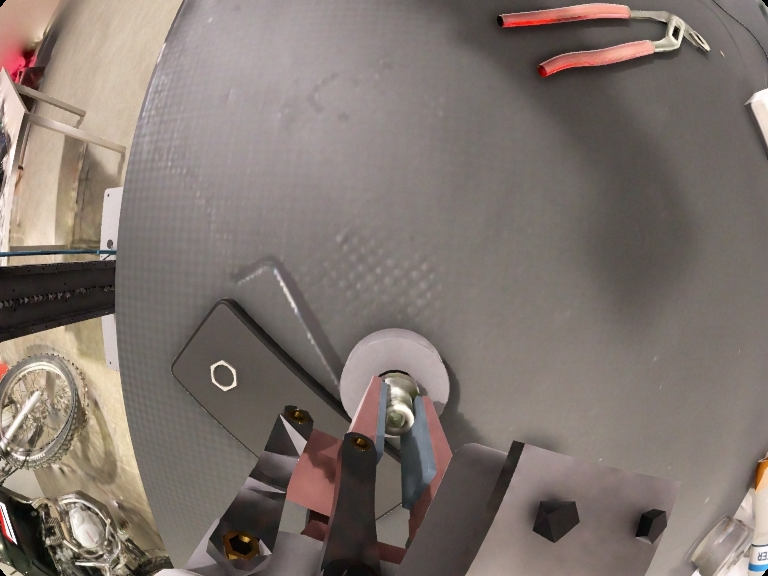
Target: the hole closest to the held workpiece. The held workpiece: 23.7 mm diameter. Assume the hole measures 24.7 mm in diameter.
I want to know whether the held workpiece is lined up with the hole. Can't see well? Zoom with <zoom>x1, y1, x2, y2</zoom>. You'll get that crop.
<zoom>350, 340, 450, 440</zoom>
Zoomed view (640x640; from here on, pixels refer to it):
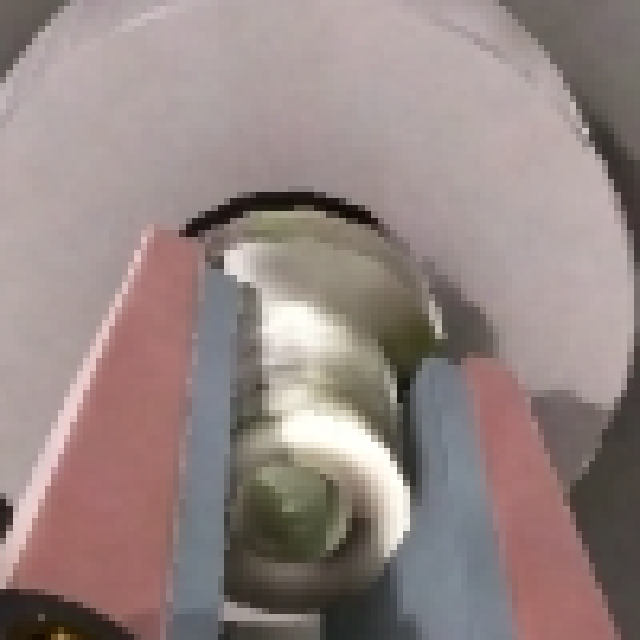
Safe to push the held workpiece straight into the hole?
Not yet. Move the held workpiece 2 mm away from the viewer. Then push it straight in.
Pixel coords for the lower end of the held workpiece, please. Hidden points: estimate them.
(290, 348)
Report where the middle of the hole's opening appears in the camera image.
(286, 328)
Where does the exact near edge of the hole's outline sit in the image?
(281, 188)
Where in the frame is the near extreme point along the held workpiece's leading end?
(285, 207)
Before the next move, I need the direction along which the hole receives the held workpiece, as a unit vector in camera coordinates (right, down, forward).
[0.02, -0.10, 1.00]
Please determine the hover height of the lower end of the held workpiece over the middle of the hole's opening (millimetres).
9
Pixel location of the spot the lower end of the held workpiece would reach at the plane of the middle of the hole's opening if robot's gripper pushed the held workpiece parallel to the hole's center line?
(288, 305)
